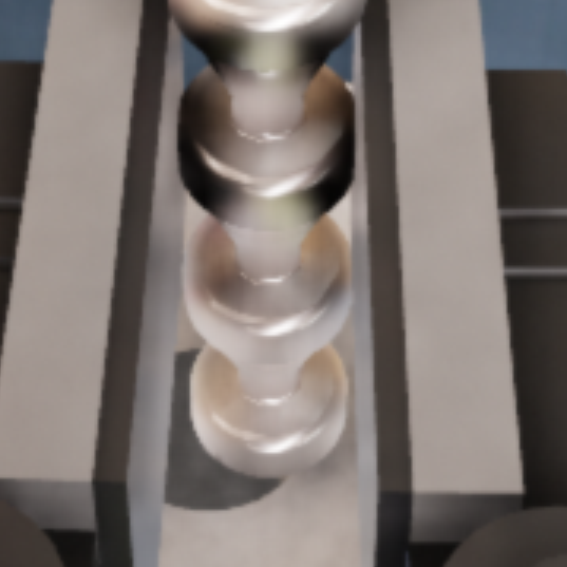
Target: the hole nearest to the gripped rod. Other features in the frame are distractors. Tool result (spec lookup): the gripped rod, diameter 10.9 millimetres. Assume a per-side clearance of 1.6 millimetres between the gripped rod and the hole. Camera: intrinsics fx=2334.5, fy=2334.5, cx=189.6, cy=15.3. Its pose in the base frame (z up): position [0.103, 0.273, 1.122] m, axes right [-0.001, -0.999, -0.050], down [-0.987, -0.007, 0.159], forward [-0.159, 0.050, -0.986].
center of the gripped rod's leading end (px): (268, 412)
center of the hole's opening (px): (209, 427)
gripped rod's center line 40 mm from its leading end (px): (267, 75)
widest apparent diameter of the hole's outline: 199 px
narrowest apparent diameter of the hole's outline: 162 px
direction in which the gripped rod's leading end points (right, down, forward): [0.03, 0.62, 0.79]
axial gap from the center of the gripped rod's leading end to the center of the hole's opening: 1.6 mm
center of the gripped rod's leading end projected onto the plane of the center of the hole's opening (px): (268, 425)
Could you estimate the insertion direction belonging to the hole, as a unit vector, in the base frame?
[-0.82, 0.00, -0.57]
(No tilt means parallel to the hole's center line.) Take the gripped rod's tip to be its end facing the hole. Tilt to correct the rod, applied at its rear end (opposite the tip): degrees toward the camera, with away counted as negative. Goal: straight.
-8°
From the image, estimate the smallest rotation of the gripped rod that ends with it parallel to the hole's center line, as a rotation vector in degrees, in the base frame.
[0, 8, 0]
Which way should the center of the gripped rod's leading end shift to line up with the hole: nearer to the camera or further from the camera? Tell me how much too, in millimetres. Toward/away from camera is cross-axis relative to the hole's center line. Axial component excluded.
0.0 mm
